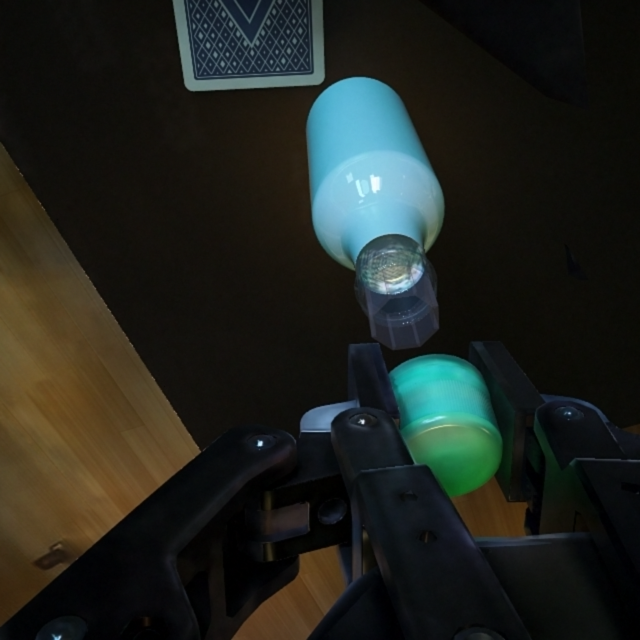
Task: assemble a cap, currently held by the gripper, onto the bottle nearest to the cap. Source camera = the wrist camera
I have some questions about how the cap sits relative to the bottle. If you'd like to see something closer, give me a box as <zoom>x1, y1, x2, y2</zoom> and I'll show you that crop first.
<zoom>260, 160, 620, 520</zoom>
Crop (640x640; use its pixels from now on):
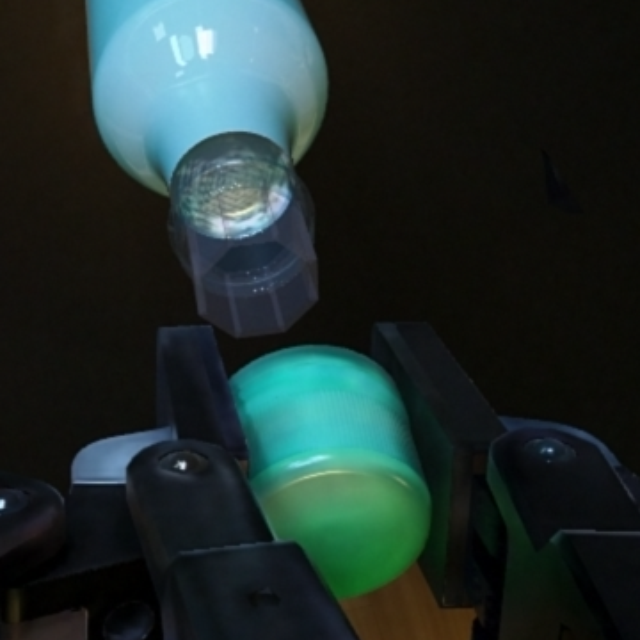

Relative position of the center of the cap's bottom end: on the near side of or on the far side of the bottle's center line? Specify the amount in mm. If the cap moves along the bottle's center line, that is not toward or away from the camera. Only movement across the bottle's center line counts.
5.2 mm to the near side

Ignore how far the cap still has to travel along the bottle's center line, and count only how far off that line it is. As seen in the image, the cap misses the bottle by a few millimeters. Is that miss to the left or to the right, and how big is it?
To the right, 1.9 mm

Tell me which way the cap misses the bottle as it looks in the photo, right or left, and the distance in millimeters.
Right, 1.9 millimeters
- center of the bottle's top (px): (256, 287)
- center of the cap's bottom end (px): (304, 421)
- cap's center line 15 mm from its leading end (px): (323, 503)
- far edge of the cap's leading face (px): (321, 489)
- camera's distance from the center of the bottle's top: 19.8 cm
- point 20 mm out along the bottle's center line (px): (276, 366)
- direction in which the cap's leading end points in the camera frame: [-0.03, -0.57, 0.82]
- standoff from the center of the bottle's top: 38.3 mm
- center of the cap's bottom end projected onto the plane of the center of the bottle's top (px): (262, 258)
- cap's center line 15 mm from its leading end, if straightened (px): (325, 503)
